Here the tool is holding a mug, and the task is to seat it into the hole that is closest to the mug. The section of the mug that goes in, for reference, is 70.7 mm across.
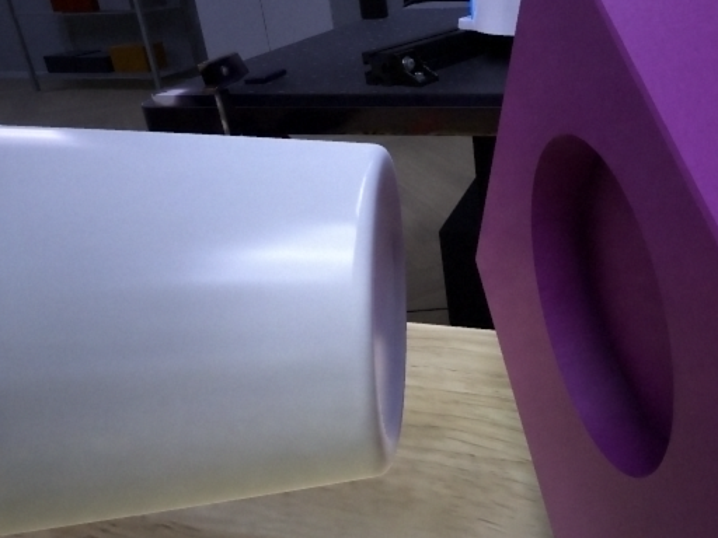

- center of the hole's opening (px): (586, 300)
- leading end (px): (395, 302)
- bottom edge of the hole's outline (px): (625, 474)
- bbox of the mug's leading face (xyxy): [370, 148, 411, 471]
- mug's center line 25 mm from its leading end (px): (275, 308)

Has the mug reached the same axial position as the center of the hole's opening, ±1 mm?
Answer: no
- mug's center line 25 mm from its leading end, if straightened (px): (271, 328)
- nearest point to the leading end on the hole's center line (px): (405, 342)
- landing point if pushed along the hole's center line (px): (560, 267)

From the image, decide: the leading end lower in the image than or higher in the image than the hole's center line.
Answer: higher

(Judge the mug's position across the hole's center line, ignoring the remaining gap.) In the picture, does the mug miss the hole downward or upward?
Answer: It misses upward in the picture.

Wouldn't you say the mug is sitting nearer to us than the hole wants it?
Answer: No

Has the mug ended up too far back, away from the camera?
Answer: Yes

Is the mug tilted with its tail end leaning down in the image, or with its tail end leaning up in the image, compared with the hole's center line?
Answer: up

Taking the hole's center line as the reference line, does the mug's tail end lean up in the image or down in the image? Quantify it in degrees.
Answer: 9.6° up

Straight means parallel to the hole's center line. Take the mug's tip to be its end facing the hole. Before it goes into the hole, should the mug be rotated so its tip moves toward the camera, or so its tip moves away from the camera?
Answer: It should be rotated so its tip moves away from the camera.

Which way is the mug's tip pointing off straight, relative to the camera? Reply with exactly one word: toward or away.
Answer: toward
